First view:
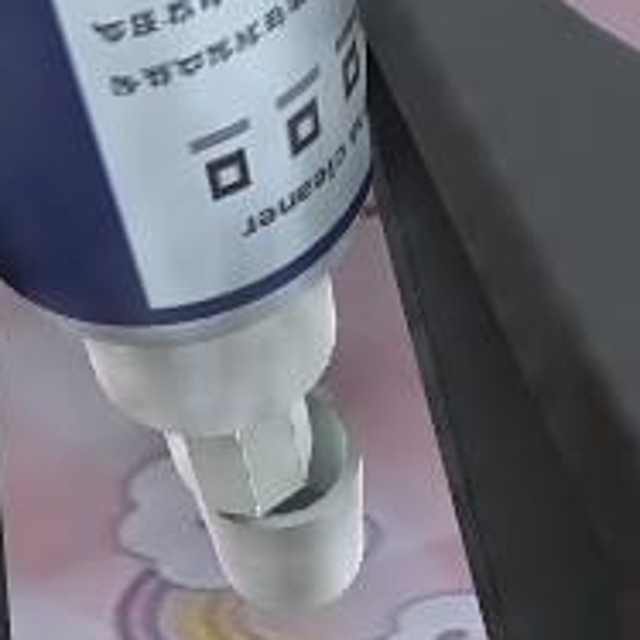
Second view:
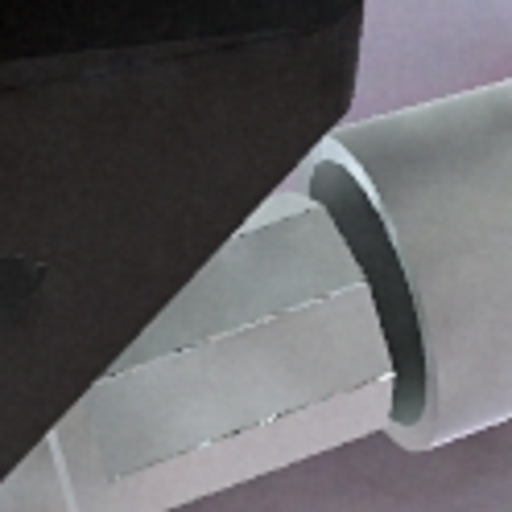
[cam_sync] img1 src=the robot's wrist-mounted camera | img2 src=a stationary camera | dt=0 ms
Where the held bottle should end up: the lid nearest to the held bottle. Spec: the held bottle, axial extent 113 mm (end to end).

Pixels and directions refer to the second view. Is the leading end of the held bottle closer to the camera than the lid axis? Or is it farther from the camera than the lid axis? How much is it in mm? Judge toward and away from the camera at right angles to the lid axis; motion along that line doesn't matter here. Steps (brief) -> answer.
The second view: leading end at (338, 308), lid at (367, 293)
The first view: leading end at (245, 456), lid at (272, 448)
Let g be the gap along the axis, d the offset away from the second view's camera, and s the offset downward in the second view
s ≈ 0.3 mm
In the second view it looks 1.7 mm out along the axis: 0.96 g + 0.29 d = 1.7
In the first view it looks -2.8 mm across the axis (right is positive): 0.76 d - 0.65 s = -2.8
Solving: g = 2.8 mm, d = -3.4 mm
Answer: closer, 3.4 mm
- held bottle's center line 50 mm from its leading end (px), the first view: (149, 95)
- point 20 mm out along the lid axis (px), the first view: (251, 337)
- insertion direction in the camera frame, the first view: [0.17, 0.64, 0.75]
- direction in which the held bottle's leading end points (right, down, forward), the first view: [0.19, 0.65, 0.73]
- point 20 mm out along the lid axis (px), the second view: (30, 403)
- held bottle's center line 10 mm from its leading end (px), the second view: (172, 369)
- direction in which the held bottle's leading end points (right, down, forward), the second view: [0.91, -0.33, 0.26]
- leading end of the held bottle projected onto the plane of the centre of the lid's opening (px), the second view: (386, 292)
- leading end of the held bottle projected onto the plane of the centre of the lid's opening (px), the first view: (248, 470)
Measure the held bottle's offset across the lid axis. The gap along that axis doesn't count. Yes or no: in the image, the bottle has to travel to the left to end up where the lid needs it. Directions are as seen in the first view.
No
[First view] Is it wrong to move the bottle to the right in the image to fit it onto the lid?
No
